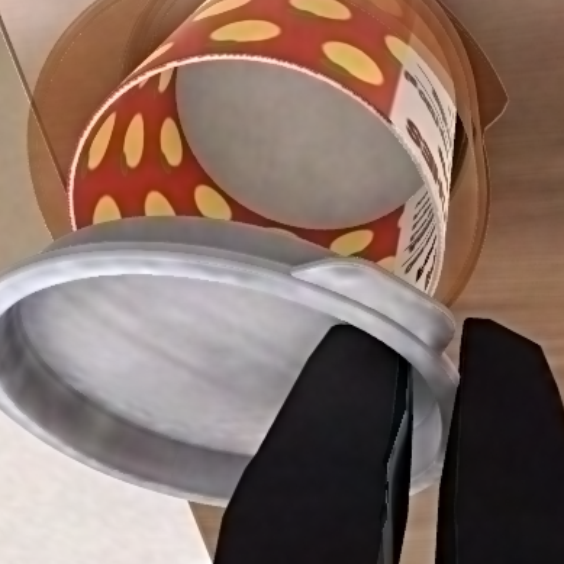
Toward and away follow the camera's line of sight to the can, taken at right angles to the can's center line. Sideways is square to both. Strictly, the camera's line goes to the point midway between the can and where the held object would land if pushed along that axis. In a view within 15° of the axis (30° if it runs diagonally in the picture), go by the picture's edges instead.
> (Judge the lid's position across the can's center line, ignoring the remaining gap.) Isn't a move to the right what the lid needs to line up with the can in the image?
No

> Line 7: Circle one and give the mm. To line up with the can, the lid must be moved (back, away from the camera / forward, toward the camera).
Forward, toward the camera, 3 mm

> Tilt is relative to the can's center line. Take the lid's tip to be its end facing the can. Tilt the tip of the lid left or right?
Right

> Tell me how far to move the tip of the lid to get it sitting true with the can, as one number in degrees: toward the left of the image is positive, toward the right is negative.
-8°

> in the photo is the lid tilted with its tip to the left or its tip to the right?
left

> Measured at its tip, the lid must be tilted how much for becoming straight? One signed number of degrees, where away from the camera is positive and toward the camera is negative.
+17°

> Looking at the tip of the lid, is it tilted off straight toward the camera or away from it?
Toward

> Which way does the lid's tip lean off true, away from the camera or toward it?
Toward
